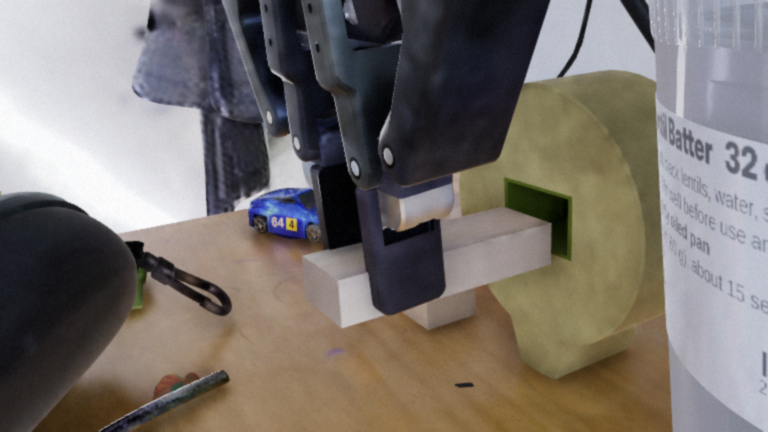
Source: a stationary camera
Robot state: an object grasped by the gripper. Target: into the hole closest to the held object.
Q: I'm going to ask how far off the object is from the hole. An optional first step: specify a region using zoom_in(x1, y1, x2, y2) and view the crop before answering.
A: zoom_in(330, 92, 670, 432)
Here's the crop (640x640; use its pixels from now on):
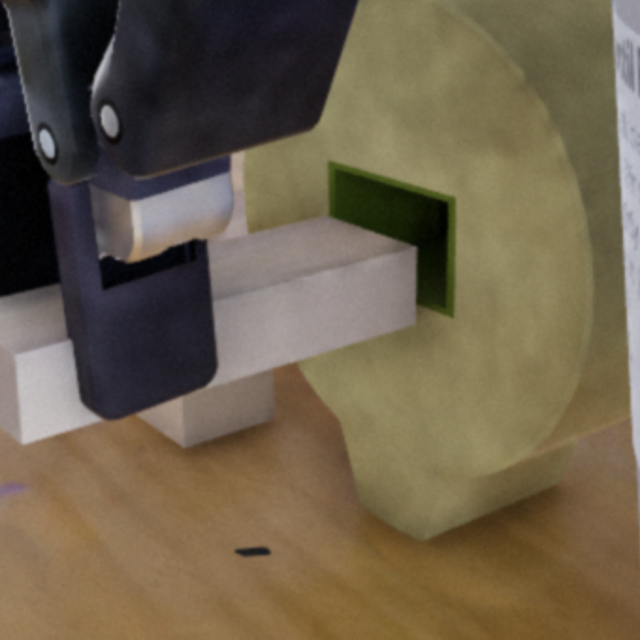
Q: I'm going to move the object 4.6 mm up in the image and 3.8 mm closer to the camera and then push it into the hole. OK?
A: Yes. It's already straight, so go ahead.
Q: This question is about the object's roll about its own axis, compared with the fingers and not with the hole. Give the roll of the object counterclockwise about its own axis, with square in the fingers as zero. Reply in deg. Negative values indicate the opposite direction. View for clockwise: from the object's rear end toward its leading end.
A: 1
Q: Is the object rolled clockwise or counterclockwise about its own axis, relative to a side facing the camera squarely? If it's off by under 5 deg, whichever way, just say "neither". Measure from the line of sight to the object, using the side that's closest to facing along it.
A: clockwise
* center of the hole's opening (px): (388, 236)
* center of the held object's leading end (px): (369, 268)
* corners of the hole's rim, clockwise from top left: (334, 168), (448, 202), (446, 309), (335, 265)
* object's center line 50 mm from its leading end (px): (129, 334)
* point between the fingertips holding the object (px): (106, 365)
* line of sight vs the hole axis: 51 deg
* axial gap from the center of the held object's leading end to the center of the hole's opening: 3.0 mm
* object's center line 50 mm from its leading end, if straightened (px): (129, 337)
